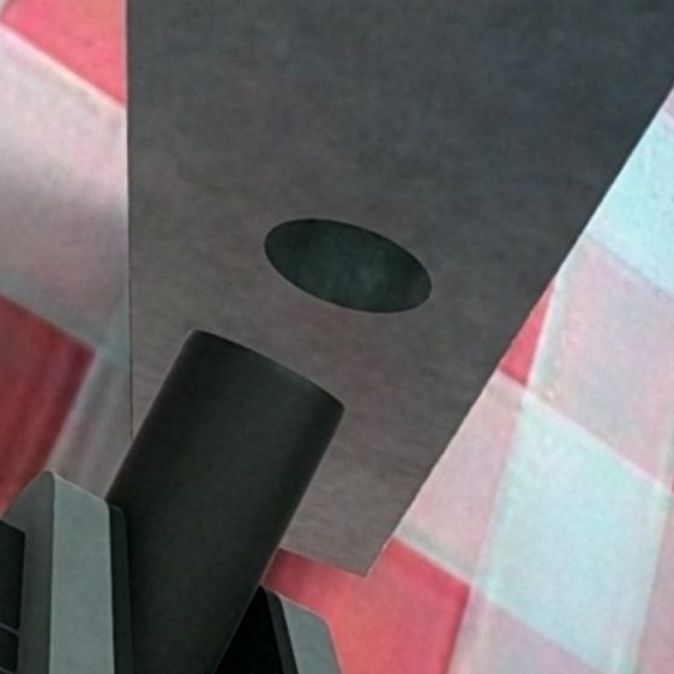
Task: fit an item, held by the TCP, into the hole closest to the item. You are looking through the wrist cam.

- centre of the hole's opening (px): (346, 267)
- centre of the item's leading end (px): (266, 371)
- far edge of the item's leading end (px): (267, 384)
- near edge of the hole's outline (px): (361, 227)
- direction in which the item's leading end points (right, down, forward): [0.46, -0.87, 0.18]
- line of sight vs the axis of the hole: 62°
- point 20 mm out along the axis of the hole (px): (281, 463)
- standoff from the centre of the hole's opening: 0.014 m
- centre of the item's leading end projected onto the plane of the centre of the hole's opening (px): (314, 234)
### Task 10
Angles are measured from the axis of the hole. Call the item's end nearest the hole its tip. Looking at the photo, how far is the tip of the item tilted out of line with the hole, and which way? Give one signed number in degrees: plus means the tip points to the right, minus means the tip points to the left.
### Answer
8°
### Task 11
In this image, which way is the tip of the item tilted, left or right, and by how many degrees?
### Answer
Right, 8 degrees
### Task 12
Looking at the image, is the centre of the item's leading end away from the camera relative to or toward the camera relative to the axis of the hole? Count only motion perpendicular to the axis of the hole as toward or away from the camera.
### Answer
toward
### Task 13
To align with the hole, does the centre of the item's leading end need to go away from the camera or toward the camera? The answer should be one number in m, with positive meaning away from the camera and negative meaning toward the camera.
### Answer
0.004
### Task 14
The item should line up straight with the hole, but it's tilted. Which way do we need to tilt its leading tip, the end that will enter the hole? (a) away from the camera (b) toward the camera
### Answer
a
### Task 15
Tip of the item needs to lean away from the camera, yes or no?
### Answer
Yes
